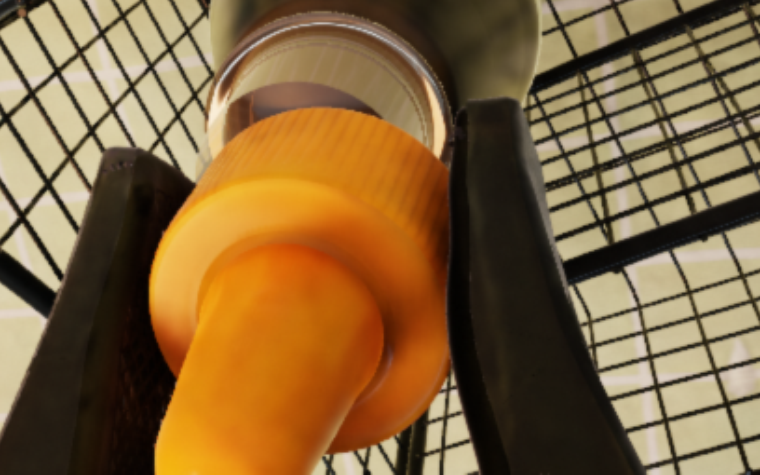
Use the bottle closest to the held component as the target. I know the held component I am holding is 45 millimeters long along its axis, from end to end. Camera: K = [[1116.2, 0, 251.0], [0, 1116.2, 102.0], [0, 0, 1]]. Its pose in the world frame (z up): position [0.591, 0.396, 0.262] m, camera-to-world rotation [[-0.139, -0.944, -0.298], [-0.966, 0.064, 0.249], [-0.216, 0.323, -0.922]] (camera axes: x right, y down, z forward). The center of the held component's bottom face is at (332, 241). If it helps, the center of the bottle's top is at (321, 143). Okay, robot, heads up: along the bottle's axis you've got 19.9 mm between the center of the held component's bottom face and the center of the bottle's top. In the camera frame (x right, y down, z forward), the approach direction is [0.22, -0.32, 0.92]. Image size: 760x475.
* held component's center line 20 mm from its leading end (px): (289, 333)
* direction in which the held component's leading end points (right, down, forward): [0.27, -0.31, 0.91]
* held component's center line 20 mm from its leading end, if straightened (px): (300, 336)
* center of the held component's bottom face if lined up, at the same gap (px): (292, 208)
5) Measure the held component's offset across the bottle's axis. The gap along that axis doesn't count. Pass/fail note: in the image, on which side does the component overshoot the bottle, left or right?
Right
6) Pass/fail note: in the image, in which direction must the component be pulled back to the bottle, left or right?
Left
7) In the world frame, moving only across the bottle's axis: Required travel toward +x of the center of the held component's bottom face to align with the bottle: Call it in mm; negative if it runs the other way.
4
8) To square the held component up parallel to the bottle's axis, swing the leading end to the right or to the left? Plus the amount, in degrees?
left, 3°
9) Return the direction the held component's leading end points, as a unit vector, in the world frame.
[-0.02, -0.05, -1.00]
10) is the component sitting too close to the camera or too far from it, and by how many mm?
too far from the camera, 2 mm
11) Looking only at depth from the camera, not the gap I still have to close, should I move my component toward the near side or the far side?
Toward the near side.
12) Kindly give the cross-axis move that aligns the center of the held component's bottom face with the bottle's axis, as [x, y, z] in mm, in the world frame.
[4.1, 3.9, 0.0]
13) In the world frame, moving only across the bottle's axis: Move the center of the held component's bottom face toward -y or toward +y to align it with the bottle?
+y
